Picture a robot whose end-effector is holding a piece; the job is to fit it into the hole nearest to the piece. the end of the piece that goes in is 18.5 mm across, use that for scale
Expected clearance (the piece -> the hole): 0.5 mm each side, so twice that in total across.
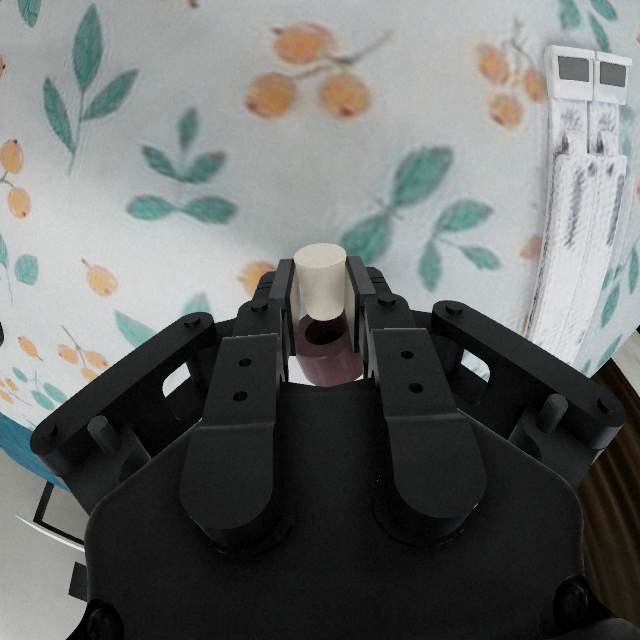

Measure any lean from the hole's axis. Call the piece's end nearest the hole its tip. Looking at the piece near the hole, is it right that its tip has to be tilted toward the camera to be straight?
Yes
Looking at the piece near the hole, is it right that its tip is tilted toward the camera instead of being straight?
No
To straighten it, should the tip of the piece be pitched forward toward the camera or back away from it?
The tip should be pitched forward toward the camera.
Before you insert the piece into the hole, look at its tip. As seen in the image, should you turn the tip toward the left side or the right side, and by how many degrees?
The right side, 10.6 degrees
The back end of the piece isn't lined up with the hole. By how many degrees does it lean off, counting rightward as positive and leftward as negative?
+10.6°
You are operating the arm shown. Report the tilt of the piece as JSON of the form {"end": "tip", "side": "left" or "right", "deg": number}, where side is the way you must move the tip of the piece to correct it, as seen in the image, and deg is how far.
{"end": "tip", "side": "right", "deg": 10.6}
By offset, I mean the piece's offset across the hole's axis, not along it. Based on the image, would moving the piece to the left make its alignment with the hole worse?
No
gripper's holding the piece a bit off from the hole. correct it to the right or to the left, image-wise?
to the left
